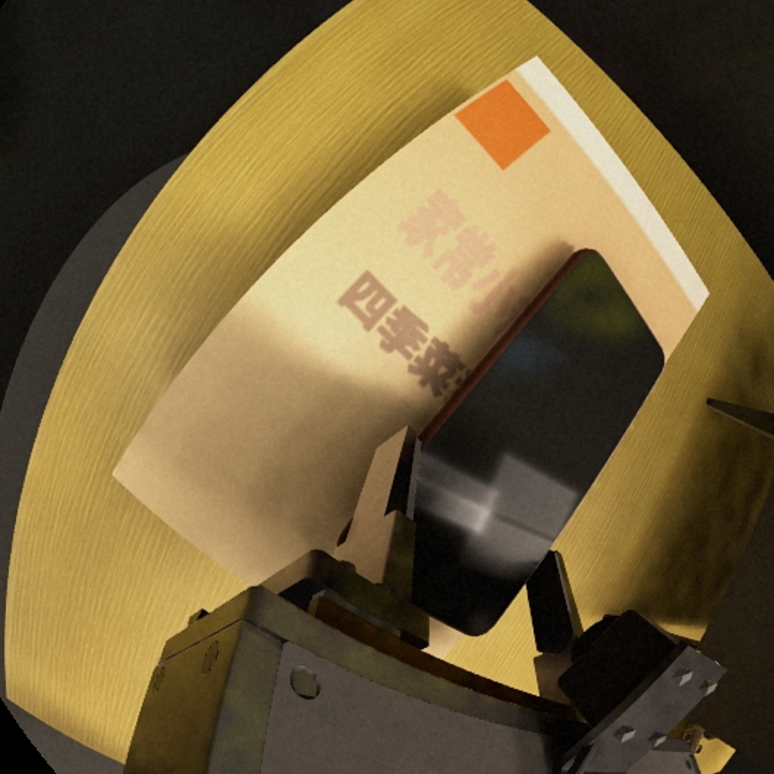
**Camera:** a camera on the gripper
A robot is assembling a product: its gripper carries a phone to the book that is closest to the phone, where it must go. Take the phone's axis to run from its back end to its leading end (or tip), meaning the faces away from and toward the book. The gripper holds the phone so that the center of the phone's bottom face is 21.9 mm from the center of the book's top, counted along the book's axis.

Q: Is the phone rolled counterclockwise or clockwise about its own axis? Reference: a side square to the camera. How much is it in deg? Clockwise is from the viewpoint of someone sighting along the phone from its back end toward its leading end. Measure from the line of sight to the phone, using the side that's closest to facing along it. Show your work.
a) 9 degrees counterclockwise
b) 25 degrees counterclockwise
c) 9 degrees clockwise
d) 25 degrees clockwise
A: Across its leading end, its midline runs from [405, 597] to [622, 305]
Square to the camera, that would run from [476, 616] to [575, 260]
So it's rolled about 25° clockwise
Answer: d

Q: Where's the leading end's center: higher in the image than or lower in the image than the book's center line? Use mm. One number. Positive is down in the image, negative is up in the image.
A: 21.8

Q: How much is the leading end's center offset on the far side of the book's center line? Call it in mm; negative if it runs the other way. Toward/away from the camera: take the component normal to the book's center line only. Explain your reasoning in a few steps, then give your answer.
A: Leading end at [526, 438], book at [470, 363]
Gap along the axis ≈ 21.9 mm
Pushed straight on, it lands at [502, 428]
Its miss has a component of 50.6 px away from the camera
Scale that way ≈ 2.14 px/mm
Offset = 50.6 / 2.14 = 23.6 mm
Answer: 23.6

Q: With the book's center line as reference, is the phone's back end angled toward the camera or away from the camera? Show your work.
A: Leading end at [526, 438]
10 mm back along its center line: [541, 442]
If it were straight, that would be at [538, 444]
The difference has a component of 1.8 px away from the camera
At about 2.24 px/mm, that's 1.8 / 2.24 = 0.8 mm
Its back end leans asin(0.8 / 10) = 5° that way, so its leading end points toward the camera
Answer: away

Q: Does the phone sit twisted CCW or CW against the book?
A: It sits twisted 2° CW.

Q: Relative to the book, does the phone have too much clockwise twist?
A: Yes.

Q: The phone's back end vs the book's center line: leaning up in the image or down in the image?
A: up

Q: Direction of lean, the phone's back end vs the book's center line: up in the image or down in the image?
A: up

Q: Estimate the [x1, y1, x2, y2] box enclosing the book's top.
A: [110, 54, 709, 676]
